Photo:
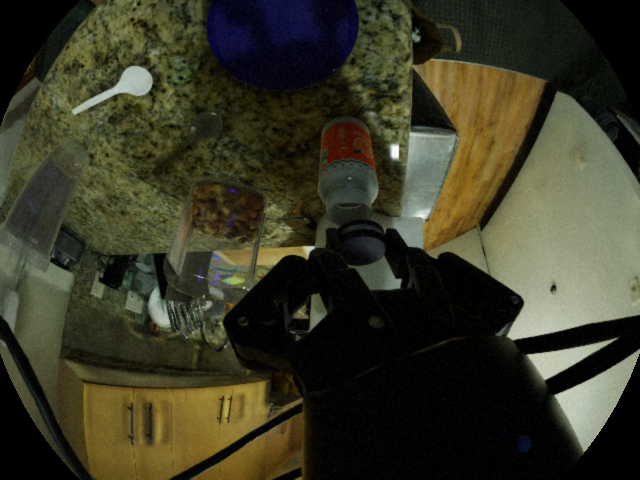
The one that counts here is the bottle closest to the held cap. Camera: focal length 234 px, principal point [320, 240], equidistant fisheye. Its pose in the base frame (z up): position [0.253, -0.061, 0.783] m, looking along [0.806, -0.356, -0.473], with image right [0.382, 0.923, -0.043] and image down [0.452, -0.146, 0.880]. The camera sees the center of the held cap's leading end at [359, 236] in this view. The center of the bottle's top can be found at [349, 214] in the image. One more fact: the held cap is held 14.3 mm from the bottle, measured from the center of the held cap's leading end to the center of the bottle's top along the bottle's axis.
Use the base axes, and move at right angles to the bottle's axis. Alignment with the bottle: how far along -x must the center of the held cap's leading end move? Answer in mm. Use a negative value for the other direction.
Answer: 11.1

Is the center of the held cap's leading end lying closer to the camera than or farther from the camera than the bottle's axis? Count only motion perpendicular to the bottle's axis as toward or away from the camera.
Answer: farther

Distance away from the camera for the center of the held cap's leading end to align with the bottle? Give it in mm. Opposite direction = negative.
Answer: -9.6

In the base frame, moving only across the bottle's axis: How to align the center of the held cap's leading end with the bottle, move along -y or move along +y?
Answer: -y

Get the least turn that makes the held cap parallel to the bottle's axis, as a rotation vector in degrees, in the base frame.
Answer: [6, 10, 0]

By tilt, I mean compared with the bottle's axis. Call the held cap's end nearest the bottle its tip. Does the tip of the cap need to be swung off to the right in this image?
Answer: Yes.

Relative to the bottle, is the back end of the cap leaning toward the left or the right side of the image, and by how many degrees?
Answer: Toward the right side, 4 degrees

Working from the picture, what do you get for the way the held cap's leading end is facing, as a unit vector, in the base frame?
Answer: [0.17, -0.11, -0.98]

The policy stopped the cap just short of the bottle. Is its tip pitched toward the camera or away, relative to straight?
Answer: Its tip is pitched away from the camera.

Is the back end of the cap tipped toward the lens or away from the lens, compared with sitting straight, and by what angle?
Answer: Toward the lens, 11°

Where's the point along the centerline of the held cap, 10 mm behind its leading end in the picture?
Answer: [360, 247]

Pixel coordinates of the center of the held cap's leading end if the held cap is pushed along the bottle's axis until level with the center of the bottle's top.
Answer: [358, 221]

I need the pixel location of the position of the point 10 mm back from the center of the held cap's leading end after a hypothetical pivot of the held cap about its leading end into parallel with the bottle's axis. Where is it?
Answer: [359, 248]

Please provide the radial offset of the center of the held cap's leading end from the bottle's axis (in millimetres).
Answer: 12.0 mm
